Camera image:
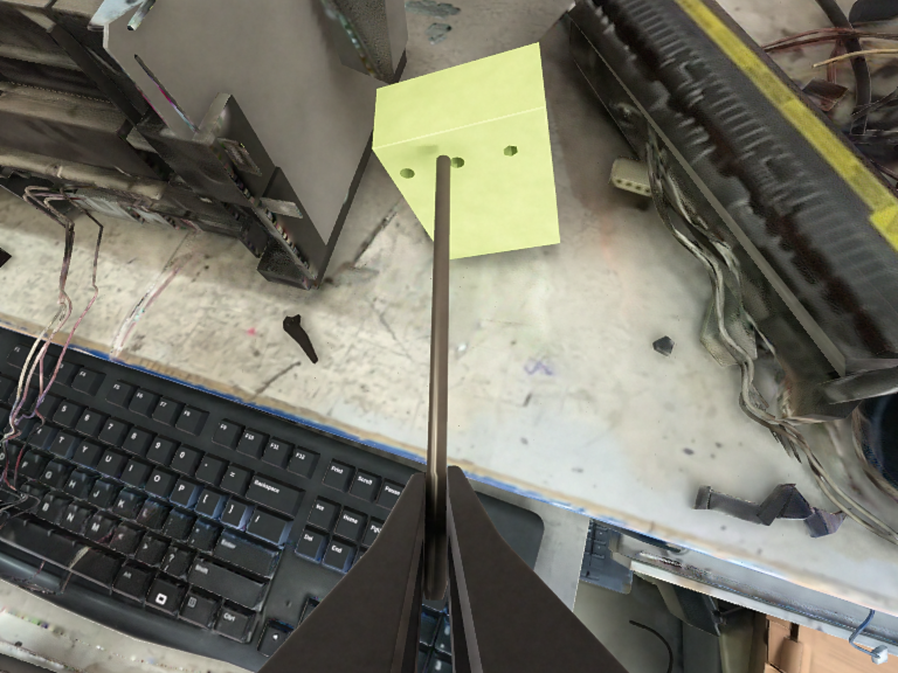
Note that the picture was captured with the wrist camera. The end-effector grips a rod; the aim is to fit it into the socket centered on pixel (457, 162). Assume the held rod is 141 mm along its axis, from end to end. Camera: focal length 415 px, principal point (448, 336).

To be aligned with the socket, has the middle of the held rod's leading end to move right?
yes
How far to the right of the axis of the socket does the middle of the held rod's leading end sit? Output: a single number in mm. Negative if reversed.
-5.3
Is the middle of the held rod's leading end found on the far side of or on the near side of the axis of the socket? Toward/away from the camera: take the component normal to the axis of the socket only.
near side
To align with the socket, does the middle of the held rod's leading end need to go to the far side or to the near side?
far side
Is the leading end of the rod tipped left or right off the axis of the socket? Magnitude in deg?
0 degrees
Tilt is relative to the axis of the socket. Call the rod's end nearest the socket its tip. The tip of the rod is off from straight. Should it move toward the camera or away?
toward
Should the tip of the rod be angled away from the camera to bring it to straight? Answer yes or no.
no
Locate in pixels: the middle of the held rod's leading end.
(443, 160)
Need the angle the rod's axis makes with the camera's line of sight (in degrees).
45 degrees
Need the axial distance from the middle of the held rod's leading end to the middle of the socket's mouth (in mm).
7.7 mm
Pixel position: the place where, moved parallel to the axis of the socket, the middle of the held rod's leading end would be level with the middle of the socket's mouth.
(443, 144)
